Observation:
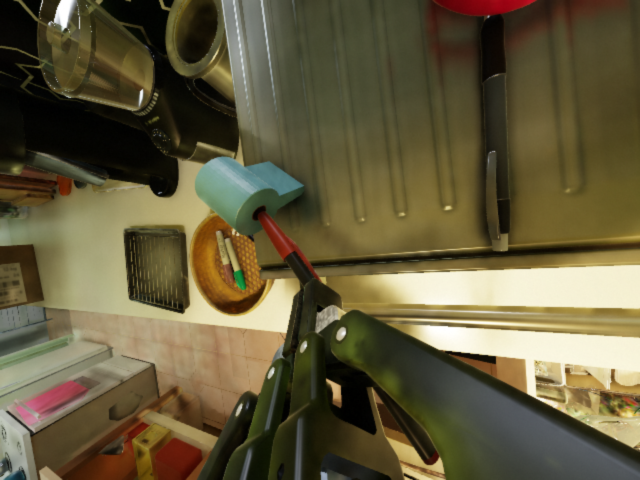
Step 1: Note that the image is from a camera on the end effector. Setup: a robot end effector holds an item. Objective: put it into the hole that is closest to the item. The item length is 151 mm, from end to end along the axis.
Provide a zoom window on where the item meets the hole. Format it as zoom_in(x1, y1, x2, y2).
zoom_in(220, 180, 320, 280)
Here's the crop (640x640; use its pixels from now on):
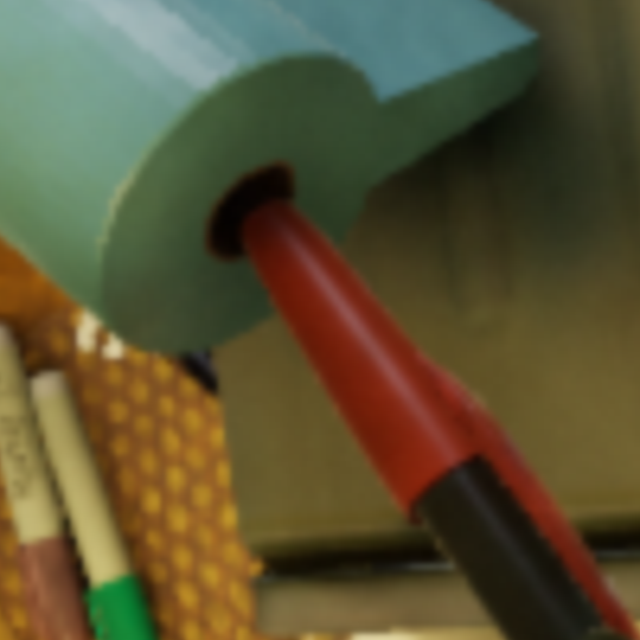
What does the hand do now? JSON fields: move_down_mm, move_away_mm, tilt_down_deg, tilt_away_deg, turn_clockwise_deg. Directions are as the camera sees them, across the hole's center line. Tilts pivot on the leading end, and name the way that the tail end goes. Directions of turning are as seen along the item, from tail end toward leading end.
{"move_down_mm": 0.2, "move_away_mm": 1.7, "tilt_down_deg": -13, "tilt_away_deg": 3, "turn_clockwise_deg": 0}
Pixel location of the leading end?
(266, 221)
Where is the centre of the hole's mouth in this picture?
(252, 212)
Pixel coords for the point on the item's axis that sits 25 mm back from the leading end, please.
(390, 396)
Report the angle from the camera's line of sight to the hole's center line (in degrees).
56.9 deg
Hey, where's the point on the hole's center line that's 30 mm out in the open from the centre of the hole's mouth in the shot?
(453, 375)
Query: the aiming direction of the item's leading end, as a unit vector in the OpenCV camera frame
[-0.59, -0.74, 0.33]
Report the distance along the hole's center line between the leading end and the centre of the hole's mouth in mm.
3 mm
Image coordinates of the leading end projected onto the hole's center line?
(272, 228)
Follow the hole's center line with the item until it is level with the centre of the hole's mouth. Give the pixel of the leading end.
(246, 204)
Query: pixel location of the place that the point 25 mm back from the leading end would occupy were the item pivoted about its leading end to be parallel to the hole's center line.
(436, 359)
